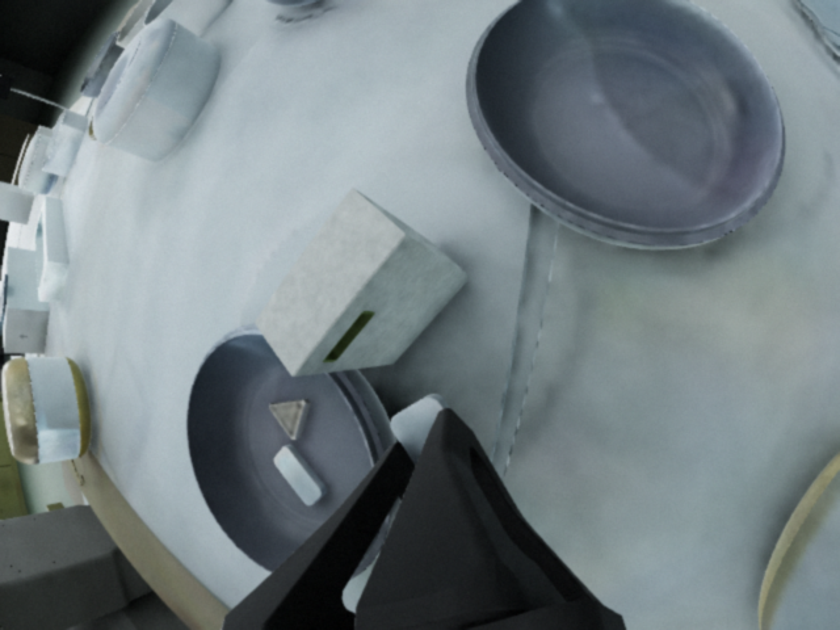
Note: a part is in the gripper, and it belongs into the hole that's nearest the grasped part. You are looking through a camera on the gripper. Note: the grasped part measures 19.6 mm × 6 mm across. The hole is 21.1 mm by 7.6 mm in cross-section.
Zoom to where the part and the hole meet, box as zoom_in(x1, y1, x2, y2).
zoom_in(290, 300, 460, 470)
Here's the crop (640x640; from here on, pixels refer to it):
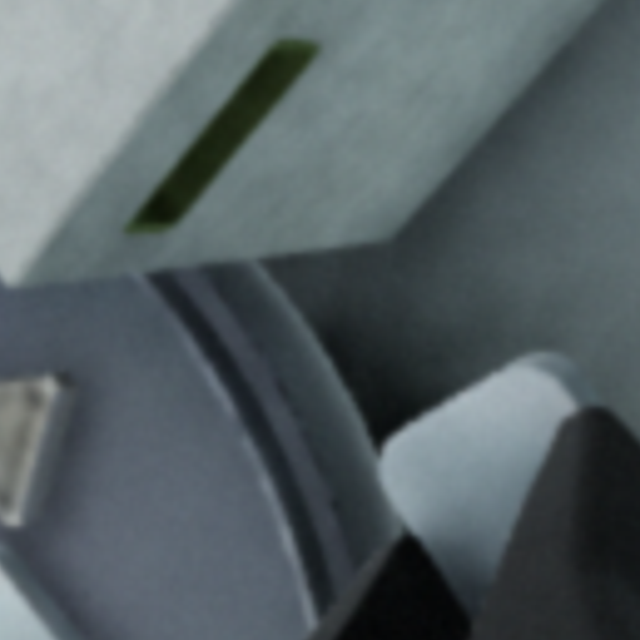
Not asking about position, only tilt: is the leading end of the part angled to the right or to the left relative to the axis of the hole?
Right
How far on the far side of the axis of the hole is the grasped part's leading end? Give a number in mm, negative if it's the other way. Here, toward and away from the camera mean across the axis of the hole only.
+5
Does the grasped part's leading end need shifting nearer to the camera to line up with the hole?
Yes
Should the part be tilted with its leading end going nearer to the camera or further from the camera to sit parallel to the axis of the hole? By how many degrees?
11 deg further
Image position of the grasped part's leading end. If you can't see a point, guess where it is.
[459, 395]
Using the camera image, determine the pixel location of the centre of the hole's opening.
[221, 140]
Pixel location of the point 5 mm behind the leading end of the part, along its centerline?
[490, 445]
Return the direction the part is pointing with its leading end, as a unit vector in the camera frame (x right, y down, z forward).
[-0.53, -0.83, 0.16]
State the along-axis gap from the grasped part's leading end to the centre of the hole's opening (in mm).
30
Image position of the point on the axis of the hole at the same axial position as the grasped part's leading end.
[447, 394]
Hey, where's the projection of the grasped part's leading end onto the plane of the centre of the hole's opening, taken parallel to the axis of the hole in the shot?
[240, 150]
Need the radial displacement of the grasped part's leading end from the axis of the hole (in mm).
5
